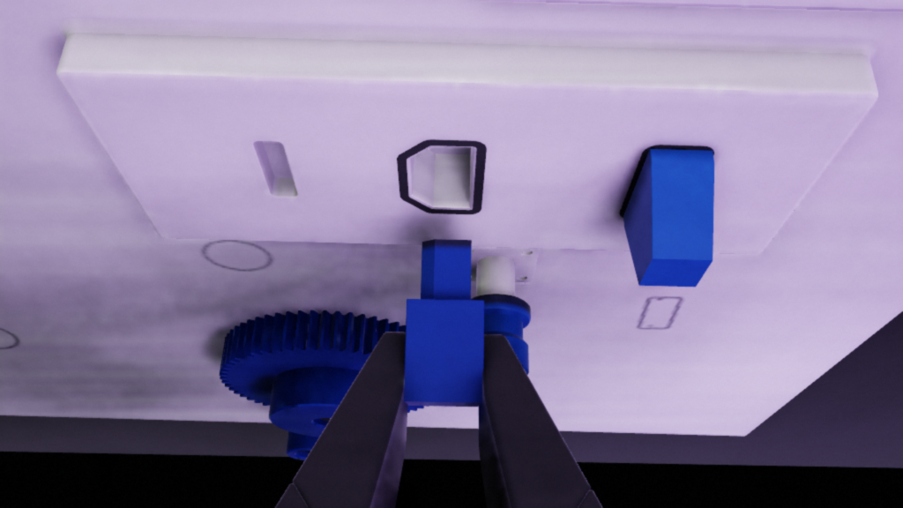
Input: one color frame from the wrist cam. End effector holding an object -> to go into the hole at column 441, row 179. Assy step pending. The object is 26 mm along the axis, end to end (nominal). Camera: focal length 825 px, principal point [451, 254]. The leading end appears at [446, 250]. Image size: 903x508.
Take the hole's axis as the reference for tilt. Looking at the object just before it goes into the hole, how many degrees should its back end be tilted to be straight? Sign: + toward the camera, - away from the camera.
+15.1°
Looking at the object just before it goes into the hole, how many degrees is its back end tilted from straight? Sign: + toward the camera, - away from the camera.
-15.1°
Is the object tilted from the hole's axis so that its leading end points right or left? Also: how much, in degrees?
left, 0.7°
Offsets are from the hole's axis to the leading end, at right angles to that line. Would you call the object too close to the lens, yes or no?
No
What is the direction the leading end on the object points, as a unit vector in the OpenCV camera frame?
[0.02, -0.98, 0.21]
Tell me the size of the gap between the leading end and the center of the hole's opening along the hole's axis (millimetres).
8.4 mm
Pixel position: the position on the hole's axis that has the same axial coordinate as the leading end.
[439, 223]
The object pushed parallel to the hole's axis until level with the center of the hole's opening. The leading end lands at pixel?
[447, 208]
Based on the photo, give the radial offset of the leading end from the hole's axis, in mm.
9.6 mm
